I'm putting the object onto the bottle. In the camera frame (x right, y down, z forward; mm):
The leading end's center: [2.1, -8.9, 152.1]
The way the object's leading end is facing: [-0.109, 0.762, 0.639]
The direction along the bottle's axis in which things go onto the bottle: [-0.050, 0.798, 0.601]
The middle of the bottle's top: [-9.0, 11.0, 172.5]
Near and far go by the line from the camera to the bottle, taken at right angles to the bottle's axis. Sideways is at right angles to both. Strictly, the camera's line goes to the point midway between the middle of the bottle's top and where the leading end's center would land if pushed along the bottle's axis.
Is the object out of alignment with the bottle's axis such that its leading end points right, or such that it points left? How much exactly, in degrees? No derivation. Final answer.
Left, 3°
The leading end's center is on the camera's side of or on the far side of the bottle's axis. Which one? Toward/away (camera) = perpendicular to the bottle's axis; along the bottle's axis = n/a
Camera's side
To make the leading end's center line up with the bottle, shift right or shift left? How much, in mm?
Left, 9.7 mm
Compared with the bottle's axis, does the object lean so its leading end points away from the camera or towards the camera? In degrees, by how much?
Away, 3°
